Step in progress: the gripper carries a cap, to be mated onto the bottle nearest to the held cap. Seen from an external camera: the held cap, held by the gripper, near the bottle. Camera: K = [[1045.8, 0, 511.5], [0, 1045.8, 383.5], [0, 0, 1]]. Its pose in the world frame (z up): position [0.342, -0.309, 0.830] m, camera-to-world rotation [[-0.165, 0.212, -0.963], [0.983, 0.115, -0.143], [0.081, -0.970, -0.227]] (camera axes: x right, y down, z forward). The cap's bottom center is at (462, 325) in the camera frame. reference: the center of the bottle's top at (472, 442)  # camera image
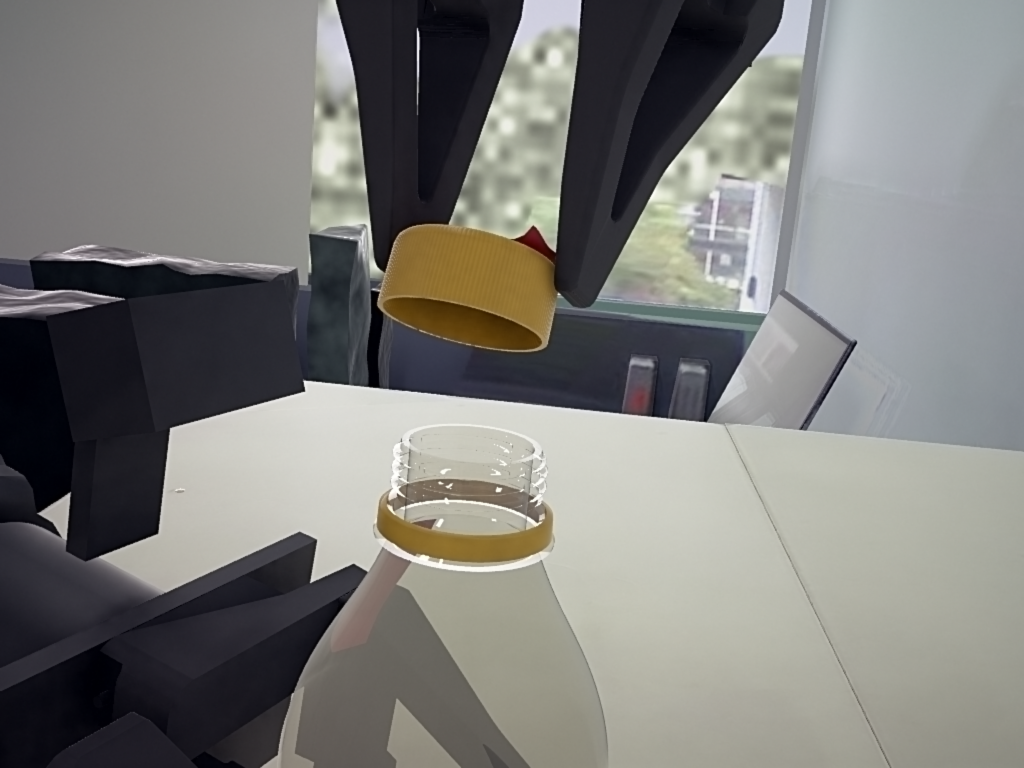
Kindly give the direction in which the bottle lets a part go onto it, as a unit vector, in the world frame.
[0.00, 0.00, -1.00]
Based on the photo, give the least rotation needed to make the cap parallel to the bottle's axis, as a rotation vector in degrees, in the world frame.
[5, 24, 0]
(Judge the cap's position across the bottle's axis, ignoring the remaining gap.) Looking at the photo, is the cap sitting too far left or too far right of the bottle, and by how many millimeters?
Too far left, 3.2 mm
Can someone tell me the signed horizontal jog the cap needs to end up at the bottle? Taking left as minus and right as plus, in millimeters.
+3.2 mm
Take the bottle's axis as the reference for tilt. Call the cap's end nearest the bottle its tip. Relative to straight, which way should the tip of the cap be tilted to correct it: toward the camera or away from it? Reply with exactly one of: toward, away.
away
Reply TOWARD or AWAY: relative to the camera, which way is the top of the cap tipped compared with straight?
AWAY
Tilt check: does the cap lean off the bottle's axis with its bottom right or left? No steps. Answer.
left
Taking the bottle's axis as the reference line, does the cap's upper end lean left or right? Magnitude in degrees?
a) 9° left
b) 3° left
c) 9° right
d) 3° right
c
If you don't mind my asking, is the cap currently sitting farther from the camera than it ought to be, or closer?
farther
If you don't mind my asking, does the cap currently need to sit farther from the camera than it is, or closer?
closer
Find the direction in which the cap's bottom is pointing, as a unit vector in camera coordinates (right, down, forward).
[-0.22, 0.96, -0.18]
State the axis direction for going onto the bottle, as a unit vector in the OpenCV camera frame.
[-0.08, 0.97, 0.23]
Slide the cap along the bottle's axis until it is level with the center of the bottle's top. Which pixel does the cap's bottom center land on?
(454, 439)
